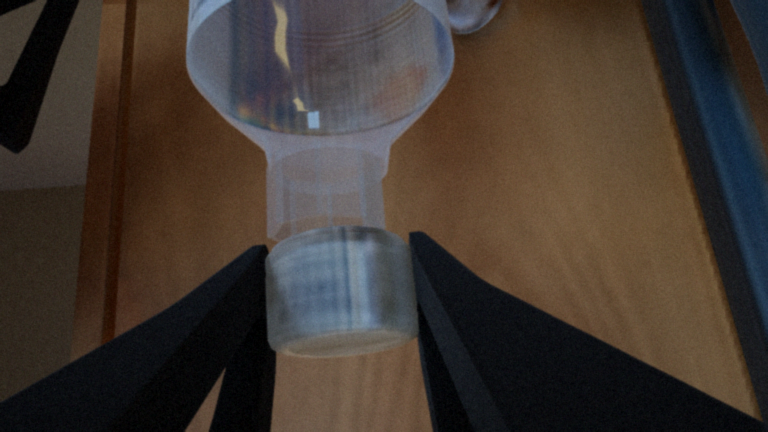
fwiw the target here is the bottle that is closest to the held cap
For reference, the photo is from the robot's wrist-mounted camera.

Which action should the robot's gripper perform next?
Tilt the held cap's tail end 4.1 deg away from the viewer, pivoting on its leading end. Shift the held cap 0.24 cm to the left. Then push it straight on.
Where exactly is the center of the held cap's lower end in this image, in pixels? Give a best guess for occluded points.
(338, 249)
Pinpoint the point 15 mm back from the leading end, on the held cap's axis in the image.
(343, 322)
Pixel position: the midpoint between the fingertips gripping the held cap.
(341, 263)
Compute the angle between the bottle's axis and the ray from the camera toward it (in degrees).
72.3 deg
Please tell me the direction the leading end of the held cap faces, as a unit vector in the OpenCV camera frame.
[-0.09, -0.92, 0.39]
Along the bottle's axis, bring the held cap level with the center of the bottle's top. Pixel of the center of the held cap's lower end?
(338, 232)
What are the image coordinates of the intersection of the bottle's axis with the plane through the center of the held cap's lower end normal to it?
(327, 249)
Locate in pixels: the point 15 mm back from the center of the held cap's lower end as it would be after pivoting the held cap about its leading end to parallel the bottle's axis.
(342, 323)
